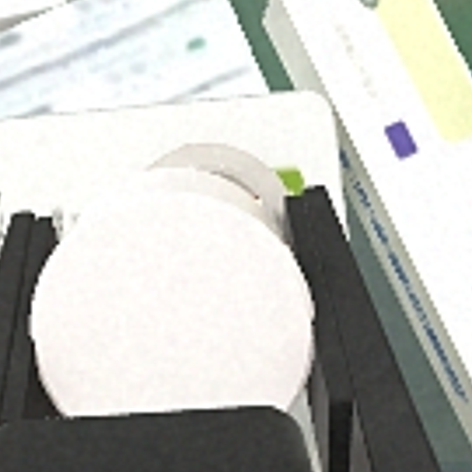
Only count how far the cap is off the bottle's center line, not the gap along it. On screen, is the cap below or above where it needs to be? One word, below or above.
below
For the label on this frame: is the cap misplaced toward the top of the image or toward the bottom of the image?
Bottom
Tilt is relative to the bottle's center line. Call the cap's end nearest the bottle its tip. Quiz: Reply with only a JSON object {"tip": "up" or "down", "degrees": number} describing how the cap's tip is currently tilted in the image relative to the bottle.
{"tip": "up", "degrees": 11}
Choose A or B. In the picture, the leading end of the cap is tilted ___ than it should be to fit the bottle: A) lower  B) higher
B
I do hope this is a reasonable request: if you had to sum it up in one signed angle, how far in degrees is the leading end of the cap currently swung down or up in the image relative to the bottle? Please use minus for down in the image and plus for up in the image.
+11°
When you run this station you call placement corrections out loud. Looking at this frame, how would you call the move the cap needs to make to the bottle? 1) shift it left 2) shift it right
2
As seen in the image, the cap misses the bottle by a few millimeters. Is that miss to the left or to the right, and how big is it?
To the left, 6.4 mm
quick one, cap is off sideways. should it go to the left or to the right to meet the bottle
to the right
